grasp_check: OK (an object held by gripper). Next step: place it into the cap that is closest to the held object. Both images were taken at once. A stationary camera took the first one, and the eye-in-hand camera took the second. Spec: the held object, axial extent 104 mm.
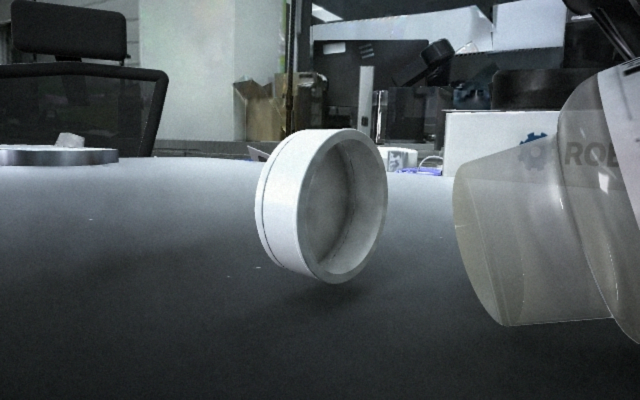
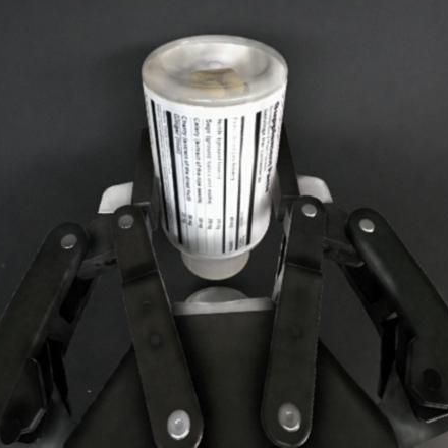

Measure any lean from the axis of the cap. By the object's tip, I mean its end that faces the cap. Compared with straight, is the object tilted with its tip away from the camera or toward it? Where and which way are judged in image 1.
It's tilted with its tip away from the camera.

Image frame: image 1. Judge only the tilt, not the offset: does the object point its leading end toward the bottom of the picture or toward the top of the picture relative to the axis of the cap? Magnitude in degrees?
21° down

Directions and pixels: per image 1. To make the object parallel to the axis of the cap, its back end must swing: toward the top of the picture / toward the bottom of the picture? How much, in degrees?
21° down

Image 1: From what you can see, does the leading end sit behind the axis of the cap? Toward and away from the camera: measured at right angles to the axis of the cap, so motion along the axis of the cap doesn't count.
yes

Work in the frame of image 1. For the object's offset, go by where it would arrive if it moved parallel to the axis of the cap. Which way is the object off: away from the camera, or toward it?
away

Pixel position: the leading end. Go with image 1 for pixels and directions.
(491, 240)

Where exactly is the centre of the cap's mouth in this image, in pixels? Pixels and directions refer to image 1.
(348, 207)

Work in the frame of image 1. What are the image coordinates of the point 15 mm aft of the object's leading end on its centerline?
(568, 224)

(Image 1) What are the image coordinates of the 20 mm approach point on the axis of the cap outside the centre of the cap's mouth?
(419, 217)

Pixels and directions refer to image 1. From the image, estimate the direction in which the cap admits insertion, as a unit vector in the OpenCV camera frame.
[-0.78, -0.10, 0.62]

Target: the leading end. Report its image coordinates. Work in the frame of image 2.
(215, 248)

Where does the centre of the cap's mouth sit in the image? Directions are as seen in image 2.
(218, 312)

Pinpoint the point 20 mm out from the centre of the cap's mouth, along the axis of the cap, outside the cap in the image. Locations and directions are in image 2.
(218, 279)

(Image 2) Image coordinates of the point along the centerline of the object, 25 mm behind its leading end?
(215, 214)

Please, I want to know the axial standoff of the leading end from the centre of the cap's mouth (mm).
36

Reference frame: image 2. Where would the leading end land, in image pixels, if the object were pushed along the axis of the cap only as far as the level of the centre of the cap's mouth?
(215, 308)

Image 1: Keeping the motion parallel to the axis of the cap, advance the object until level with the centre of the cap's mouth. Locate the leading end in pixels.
(351, 218)

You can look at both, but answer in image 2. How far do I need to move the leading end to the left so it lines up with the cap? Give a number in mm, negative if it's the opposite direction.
-2

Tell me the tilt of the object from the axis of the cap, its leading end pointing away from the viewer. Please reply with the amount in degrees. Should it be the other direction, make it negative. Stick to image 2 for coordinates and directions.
21
